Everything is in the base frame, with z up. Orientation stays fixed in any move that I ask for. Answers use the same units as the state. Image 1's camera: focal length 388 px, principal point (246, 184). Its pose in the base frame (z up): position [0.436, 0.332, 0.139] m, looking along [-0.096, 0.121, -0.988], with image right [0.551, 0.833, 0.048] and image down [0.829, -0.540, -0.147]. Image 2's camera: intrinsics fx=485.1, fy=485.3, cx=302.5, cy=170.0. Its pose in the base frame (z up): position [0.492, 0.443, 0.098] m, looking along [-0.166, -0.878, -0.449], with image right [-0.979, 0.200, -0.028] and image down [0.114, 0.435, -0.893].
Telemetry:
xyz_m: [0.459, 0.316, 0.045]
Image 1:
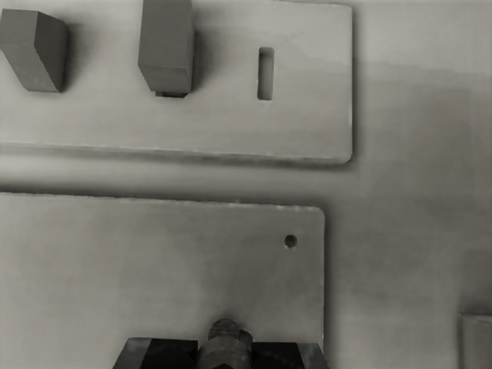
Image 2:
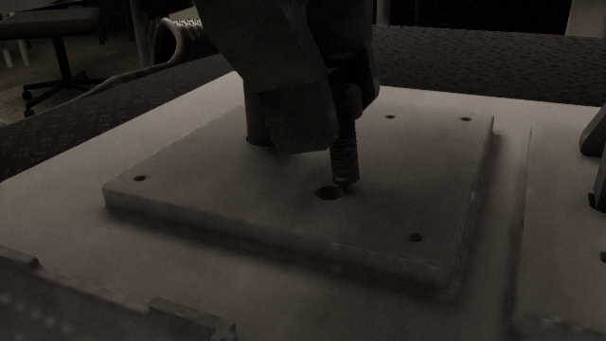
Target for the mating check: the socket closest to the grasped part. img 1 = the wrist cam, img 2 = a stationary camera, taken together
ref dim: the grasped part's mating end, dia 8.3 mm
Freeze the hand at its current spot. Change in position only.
[0.000, 0.000, 0.000]
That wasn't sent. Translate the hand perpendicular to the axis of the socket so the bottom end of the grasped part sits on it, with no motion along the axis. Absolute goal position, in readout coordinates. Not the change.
[0.465, 0.317, 0.045]
